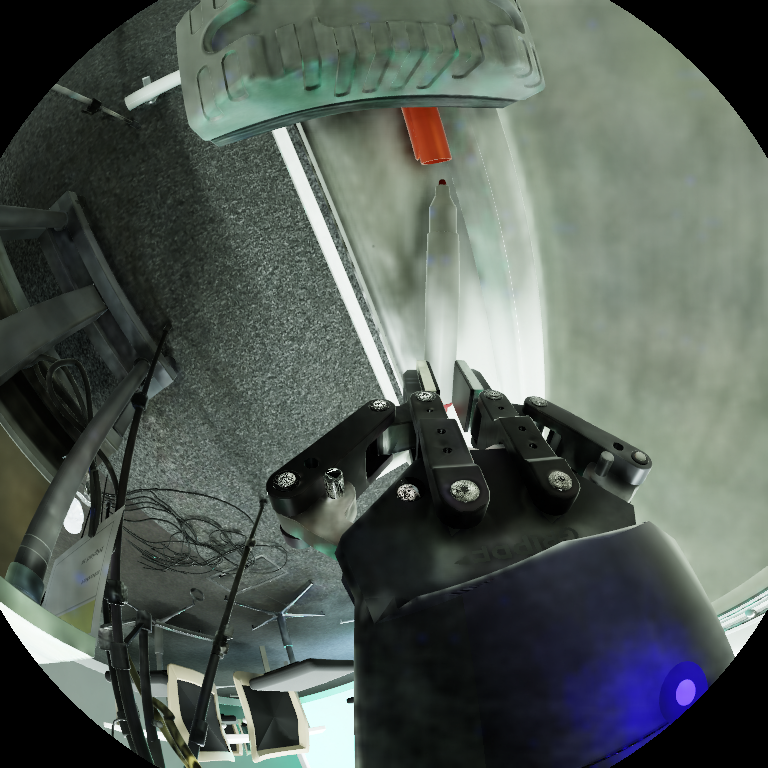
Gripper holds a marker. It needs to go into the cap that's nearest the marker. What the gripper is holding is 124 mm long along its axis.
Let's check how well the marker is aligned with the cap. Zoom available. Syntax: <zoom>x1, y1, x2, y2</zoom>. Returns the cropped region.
<zoom>400, 140, 500, 240</zoom>
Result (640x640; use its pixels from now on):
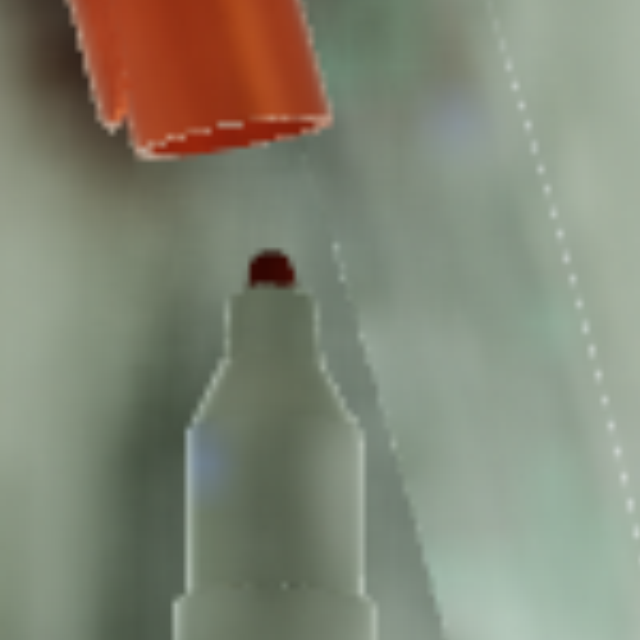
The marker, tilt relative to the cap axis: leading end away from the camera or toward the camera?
away
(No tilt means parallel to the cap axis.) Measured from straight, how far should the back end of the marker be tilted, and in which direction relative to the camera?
16°, away from the camera
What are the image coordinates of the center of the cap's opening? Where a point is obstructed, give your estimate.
(234, 136)
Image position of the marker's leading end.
(270, 253)
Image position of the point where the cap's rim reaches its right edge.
(321, 122)
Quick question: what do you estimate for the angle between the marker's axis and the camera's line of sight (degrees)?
70 degrees
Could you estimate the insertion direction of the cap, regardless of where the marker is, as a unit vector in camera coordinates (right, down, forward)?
[-0.24, -0.83, -0.51]
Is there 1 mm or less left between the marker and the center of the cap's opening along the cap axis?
no
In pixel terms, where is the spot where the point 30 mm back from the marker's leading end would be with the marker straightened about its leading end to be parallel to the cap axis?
(345, 601)
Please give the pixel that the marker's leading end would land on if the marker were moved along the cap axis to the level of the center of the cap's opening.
(242, 135)
